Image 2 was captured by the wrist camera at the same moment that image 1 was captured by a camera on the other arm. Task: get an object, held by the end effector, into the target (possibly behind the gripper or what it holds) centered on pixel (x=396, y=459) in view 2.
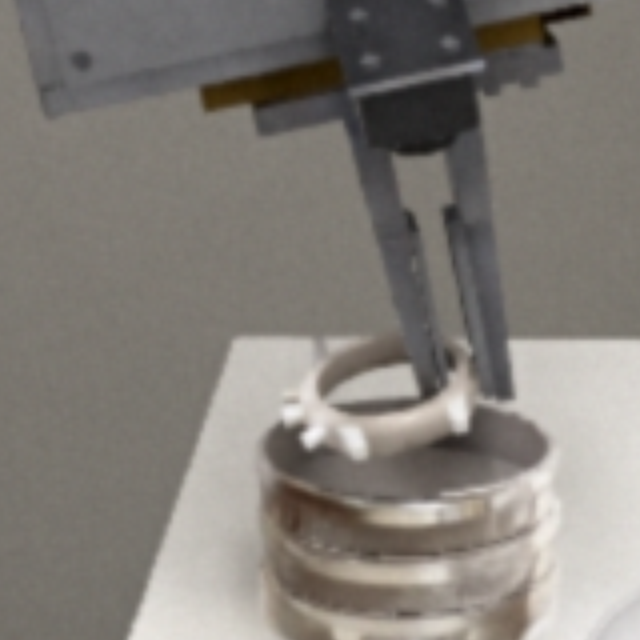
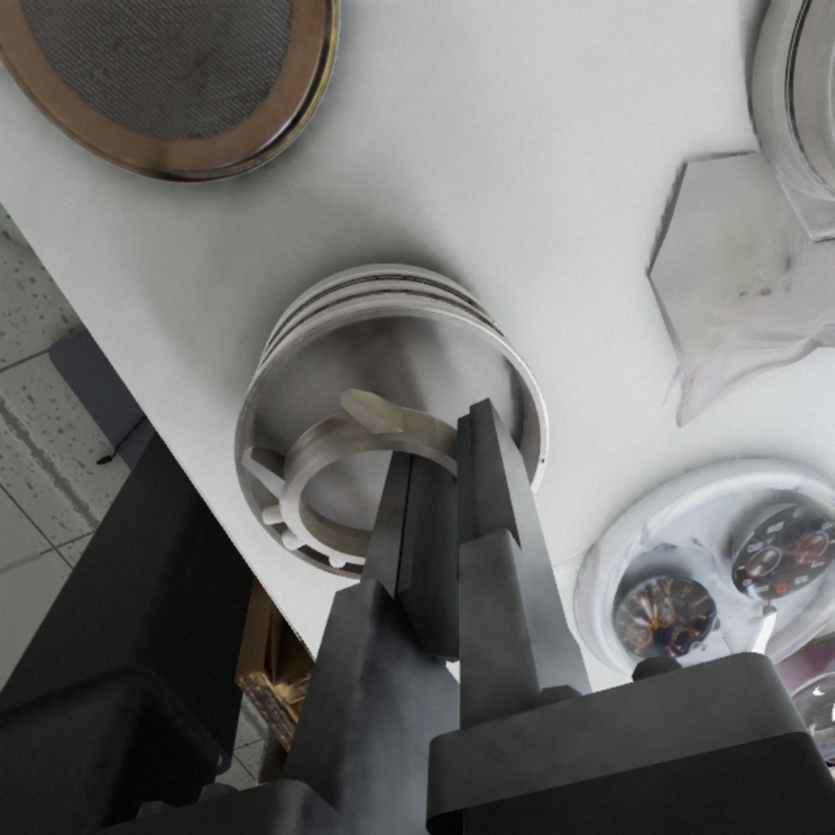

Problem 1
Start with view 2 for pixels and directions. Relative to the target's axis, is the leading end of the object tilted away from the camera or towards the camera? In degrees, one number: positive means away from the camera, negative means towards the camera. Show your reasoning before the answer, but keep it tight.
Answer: Leading end at (382, 475)
10 mm back along its center line: (382, 514)
If it were straight, that would be at (385, 503)
The difference has a component of 11.7 px away from the camera
At about 4.37 px/mm, that's 11.7 / 4.37 = 2.7 mm
Its back end leans asin(2.7 / 10) = 16° that way, so its leading end points towards the camera
Final answer: -16

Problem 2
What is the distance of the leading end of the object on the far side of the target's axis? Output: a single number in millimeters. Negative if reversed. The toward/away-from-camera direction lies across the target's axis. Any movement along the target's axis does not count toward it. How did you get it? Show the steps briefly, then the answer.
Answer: View 2: leading end at (382, 475), target at (396, 459)
View 1: leading end at (393, 408), target at (406, 445)
Let g be the gap along the axis, d the offset away from view 2's camera, and s the offset to the right in view 2
s ≈ -3.5 mm
In view 2 it looks 2.8 mm out along the axis: 0.5 g + 0.86 d + 0.02 s = 2.8
In view 1 it looks 8.2 mm out along the axis: 0.94 g - 0.32 d - 0.11 s = 8.2
Solving: g = 7.9 mm, d = -1.2 mm
Final answer: -1.2

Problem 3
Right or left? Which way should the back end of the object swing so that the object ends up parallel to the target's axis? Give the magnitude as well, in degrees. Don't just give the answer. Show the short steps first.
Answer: Leading end at (382, 475)
10 mm back along its center line: (382, 514)
If it were straight, that would be at (385, 503)
The difference has a component of 4.1 px left
At about 5.26 px/mm, that's 4.1 / 5.26 = 0.8 mm
Its back end leans asin(0.8 / 10) = 5° that way, so its leading end points right
Final answer: 5° right
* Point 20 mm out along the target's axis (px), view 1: (405, 360)
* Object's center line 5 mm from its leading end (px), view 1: (389, 390)
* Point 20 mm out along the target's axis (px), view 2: (405, 512)
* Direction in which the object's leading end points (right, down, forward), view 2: [-0.06, -0.67, 0.74]
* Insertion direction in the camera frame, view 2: [-0.11, -0.44, 0.89]
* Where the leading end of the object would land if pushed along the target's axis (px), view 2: (379, 456)
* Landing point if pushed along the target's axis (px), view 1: (393, 441)
